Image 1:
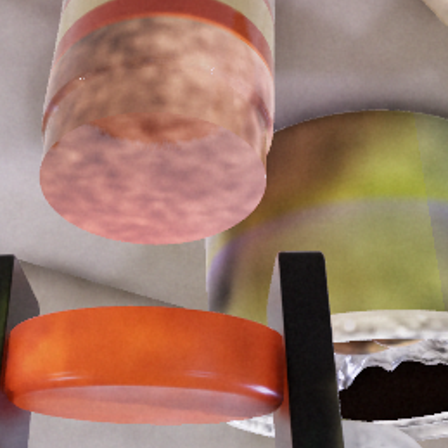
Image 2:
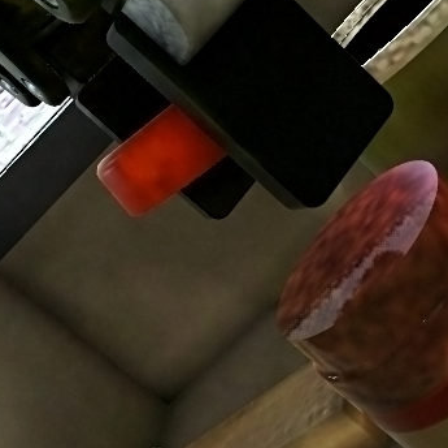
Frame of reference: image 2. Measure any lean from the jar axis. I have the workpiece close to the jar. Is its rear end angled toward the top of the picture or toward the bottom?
Top

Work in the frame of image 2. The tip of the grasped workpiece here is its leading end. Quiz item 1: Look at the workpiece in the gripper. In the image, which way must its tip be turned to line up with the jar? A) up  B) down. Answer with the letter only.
A

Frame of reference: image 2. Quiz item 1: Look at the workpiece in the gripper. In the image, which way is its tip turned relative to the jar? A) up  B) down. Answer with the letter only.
B

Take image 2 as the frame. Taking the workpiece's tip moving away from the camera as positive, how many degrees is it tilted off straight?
-3°

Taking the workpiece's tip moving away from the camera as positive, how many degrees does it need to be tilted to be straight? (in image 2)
3°

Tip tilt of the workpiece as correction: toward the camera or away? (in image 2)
As correction, the tip should be tilted 3° away from the camera.
